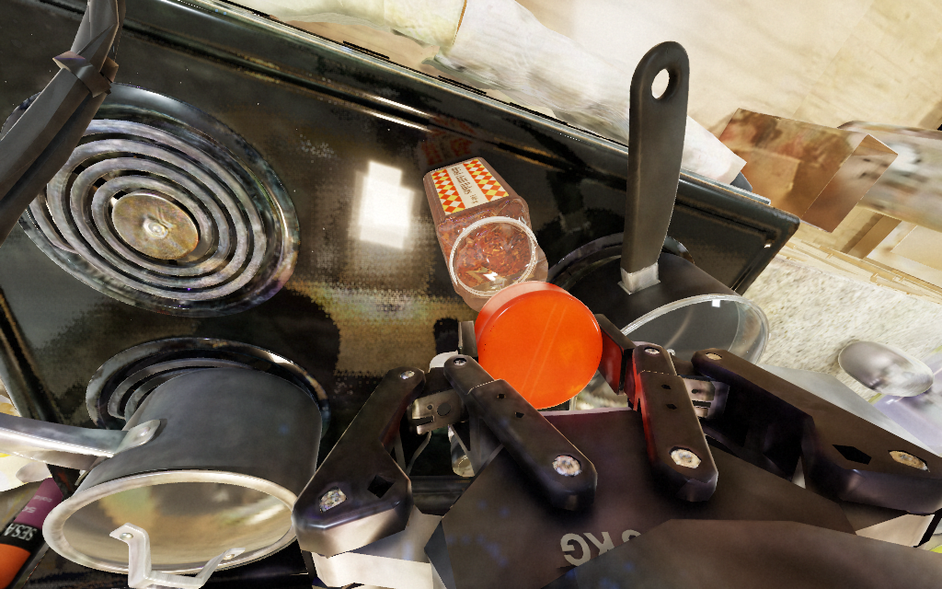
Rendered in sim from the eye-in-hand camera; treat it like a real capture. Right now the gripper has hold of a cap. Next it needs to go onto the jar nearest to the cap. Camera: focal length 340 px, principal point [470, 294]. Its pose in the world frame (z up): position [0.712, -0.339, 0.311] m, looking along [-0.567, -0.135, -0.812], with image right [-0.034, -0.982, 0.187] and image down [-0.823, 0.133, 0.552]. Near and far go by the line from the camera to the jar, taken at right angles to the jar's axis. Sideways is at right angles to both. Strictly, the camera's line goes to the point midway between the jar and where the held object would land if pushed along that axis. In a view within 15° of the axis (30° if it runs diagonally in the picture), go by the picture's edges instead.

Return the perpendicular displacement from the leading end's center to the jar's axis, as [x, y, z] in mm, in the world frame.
[14.4, 4.3, 0.0]
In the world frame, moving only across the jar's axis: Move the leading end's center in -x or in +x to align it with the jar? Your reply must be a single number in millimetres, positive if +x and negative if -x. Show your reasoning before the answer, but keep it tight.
Move right ≈ 1.8 mm, along [0.40, -0.92, 0.00]
Move away from the camera ≈ -15.0 mm, along [-0.92, -0.40, 0.00]
x: 1.8 × 0.4 + -15.0 × -0.92 = 14.5 mm
So: 14.5
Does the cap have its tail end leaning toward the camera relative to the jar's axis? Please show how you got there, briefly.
Leading end at [529, 336]
20 mm back along its center line: [540, 352]
If it were straight, that would be at [544, 365]
The difference has a component of 11.0 px toward the camera
At about 1.51 px/mm, that's 11.0 / 1.51 = 7.3 mm
Its tail end leans asin(7.3 / 20) = 21° that way, so its leading end points away from the camera
So: Yes
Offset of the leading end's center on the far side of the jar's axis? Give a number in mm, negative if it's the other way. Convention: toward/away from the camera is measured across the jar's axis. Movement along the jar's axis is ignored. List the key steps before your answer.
Leading end at [529, 336], jar at [504, 278]
Gap along the axis ≈ 32.4 mm
Pushed straight on, it lands at [510, 299]
Its miss has a component of 21.4 px away from the camera
Scale that way ≈ 1.43 px/mm
Offset = 21.4 / 1.43 = 15.0 mm
So: 15.0
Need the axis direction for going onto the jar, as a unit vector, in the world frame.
[0.00, 0.00, -1.00]
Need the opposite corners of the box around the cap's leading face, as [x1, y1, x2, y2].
[473, 281, 585, 388]
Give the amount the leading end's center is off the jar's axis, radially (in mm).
15.1 mm
